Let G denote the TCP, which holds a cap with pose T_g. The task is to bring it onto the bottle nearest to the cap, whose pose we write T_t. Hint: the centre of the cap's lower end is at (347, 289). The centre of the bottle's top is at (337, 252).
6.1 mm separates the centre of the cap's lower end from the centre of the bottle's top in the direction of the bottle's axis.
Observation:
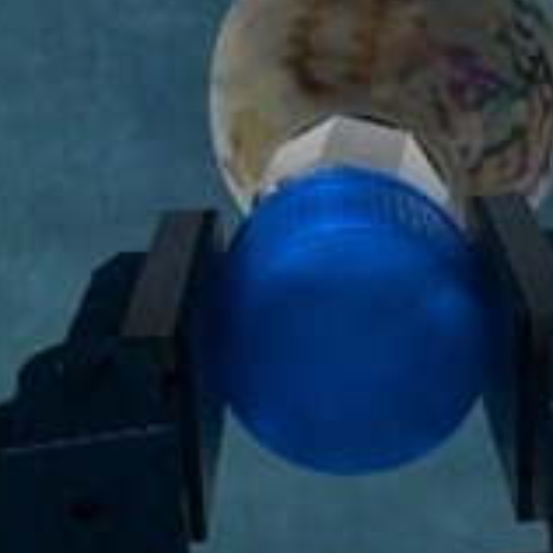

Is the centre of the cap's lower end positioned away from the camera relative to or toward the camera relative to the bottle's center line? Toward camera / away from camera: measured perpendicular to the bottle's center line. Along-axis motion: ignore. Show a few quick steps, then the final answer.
Leading end at (347, 289), bottle at (337, 252)
Gap along the axis ≈ 6.1 mm
Pushed straight on, it lands at (355, 266)
Its miss has a component of 8.0 px away from the camera
Scale that way ≈ 7.2 px/mm
Offset = 8.0 / 7.2 = 1.1 mm
=> Away
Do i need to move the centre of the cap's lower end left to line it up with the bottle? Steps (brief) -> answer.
Leading end at (347, 289), bottle at (337, 252)
Gap along the axis ≈ 6.1 mm
Pushed straight on, it lands at (355, 266)
Its miss has a component of 20.8 px right
Scale that way ≈ 8.11 px/mm
Offset = 20.8 / 8.11 = 2.6 mm
=> Yes
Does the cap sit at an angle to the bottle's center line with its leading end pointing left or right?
Left
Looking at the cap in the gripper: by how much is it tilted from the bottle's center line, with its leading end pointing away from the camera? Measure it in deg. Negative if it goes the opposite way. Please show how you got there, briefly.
Leading end at (347, 289)
10 mm back along its center line: (351, 325)
If it were straight, that would be at (334, 332)
The difference has a component of 11.1 px toward the camera
At about 7.78 px/mm, that's 11.1 / 7.78 = 1.4 mm
Its rear end leans asin(1.4 / 10) = 8° that way, so its leading end points away from the camera
=> +8
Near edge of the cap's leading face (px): (383, 171)
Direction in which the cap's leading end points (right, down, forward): [-0.06, -0.24, 0.97]
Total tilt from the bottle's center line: 12°
